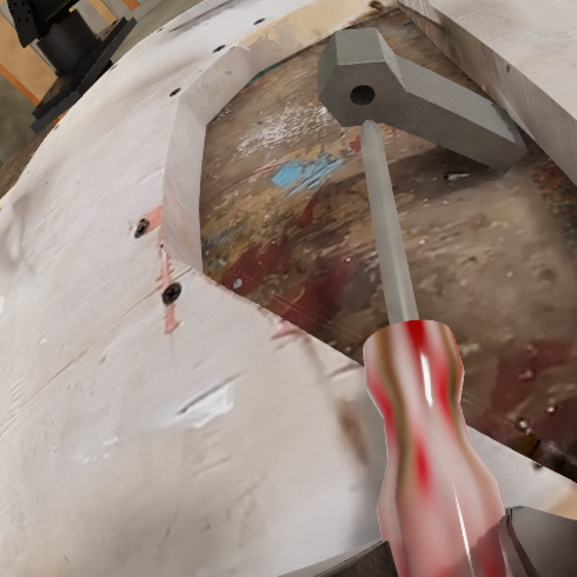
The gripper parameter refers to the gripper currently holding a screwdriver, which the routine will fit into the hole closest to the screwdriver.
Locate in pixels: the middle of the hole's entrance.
(362, 95)
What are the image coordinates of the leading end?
(368, 122)
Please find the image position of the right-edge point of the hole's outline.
(375, 93)
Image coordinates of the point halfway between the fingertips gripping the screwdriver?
(456, 555)
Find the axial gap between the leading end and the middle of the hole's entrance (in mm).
12
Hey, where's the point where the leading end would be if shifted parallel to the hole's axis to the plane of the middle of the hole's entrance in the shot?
(364, 102)
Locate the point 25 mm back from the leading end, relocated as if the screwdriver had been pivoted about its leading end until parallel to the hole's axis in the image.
(377, 175)
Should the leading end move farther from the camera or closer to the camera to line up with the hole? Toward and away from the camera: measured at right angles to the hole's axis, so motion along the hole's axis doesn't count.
closer
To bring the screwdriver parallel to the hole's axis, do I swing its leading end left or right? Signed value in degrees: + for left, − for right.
0
